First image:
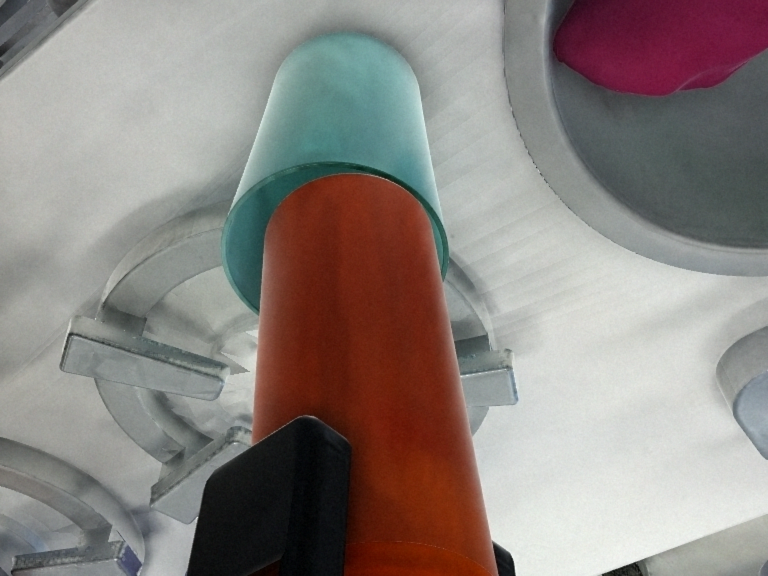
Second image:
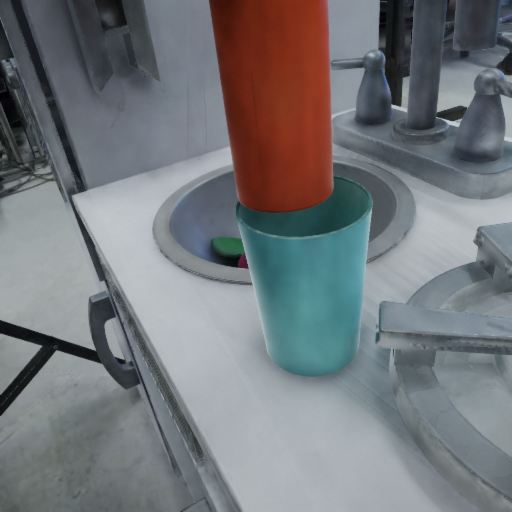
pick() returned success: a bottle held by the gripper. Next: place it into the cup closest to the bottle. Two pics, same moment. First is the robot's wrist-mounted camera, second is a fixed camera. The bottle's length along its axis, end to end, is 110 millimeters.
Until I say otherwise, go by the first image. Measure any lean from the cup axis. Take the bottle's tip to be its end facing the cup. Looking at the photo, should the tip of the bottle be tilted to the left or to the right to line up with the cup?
To the right.
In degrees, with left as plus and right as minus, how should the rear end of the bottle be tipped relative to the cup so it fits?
+4°
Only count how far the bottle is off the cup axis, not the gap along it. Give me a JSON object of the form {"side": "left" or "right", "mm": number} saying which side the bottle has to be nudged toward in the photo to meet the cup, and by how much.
{"side": "left", "mm": 3}
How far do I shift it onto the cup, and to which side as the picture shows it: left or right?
3 mm to the left
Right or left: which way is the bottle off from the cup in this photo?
It's off to the right.
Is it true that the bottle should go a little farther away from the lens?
Yes
